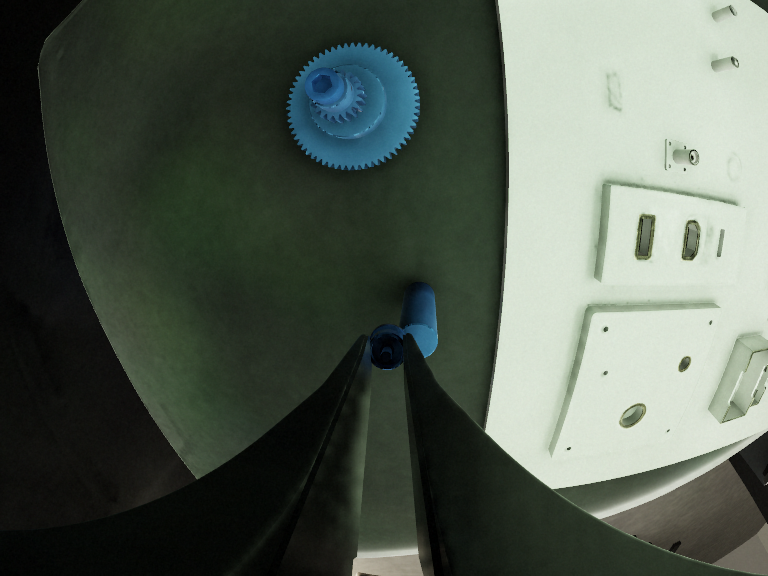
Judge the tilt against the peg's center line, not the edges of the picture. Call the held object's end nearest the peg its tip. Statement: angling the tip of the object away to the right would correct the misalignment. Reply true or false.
true
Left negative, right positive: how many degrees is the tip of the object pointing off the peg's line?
-2°
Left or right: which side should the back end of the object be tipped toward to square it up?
Left
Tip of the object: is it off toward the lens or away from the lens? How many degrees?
Away from the lens, 16°
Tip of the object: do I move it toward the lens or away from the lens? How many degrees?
Toward the lens, 16°
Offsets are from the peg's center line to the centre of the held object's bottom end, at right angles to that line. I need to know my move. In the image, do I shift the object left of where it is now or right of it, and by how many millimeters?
Right of it, 10.9 mm
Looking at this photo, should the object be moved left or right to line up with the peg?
It should be moved right.
